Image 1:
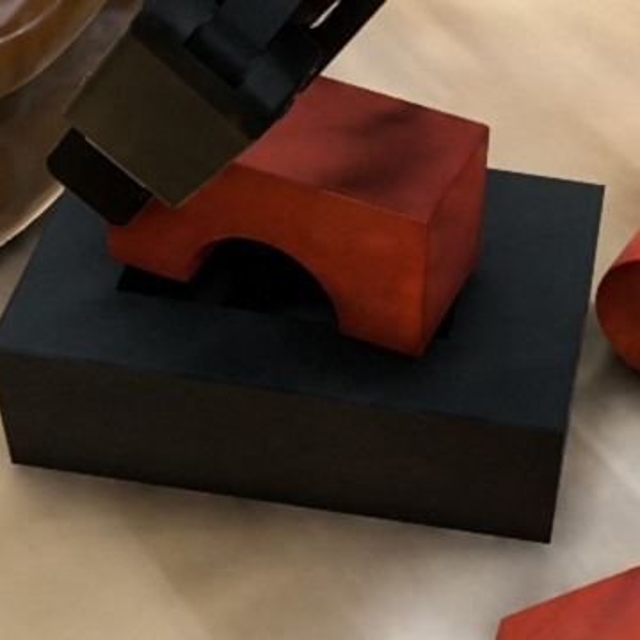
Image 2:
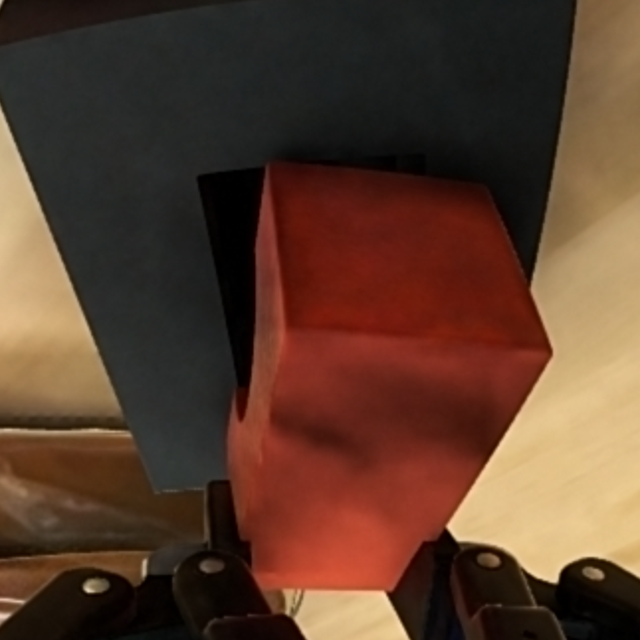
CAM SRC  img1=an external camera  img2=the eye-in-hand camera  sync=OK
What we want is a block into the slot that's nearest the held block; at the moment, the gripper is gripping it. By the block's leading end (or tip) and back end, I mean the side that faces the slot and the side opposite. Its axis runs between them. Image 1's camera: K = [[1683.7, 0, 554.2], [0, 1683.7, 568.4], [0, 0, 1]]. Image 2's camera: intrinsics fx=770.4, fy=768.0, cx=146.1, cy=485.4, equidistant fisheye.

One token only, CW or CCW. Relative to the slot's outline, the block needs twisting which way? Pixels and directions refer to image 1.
CCW
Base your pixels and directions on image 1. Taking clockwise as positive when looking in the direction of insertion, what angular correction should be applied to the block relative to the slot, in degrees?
-12°
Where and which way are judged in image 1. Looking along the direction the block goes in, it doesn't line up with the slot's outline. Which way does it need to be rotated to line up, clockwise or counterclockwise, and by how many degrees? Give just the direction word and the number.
counterclockwise 12
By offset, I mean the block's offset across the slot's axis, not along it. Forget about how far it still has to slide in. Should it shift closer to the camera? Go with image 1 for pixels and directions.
No
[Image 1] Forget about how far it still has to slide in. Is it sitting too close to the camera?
Yes
